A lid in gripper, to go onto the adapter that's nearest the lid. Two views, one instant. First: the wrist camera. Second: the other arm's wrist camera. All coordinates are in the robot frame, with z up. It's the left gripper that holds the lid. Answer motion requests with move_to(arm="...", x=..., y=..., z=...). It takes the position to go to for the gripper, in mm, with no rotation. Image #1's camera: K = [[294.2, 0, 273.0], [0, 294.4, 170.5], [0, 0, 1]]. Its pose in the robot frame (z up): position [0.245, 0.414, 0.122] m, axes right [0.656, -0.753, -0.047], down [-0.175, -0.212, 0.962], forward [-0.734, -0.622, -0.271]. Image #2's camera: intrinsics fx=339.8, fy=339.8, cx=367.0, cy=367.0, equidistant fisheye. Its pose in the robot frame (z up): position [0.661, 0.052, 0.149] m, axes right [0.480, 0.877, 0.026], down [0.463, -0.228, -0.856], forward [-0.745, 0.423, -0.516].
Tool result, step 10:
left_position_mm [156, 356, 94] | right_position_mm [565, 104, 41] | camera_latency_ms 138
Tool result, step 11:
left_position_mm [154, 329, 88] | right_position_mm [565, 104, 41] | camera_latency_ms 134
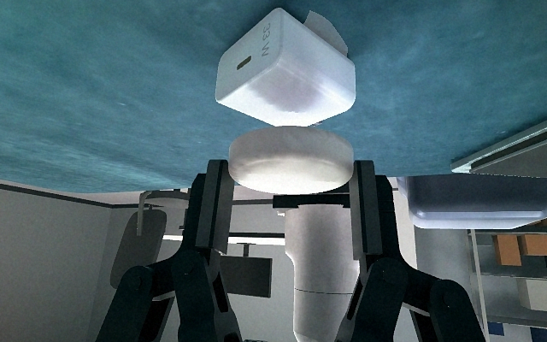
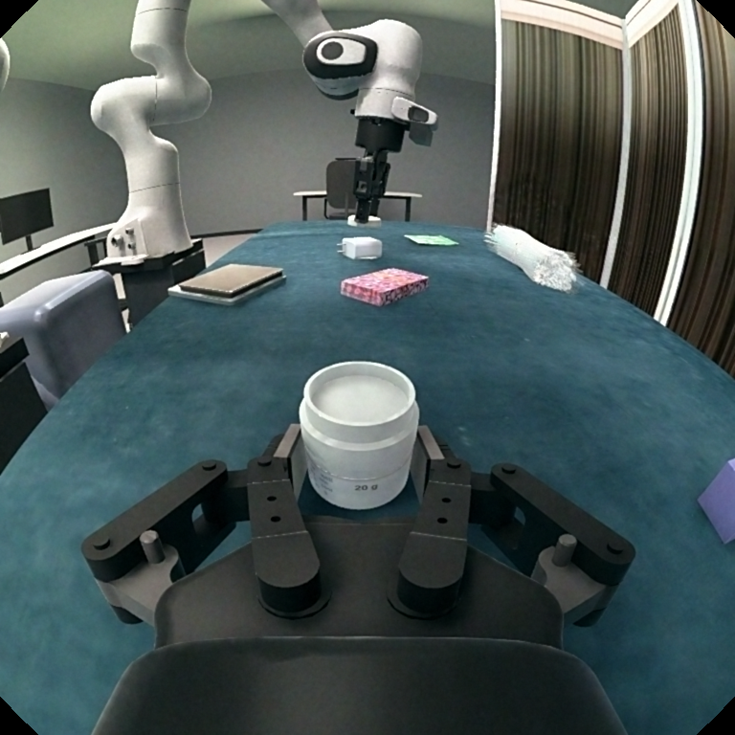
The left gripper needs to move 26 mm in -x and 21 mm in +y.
move_to(arm="left", x=128, y=350, z=88)

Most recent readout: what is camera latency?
134 ms

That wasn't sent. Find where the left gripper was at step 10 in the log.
[156, 356, 94]
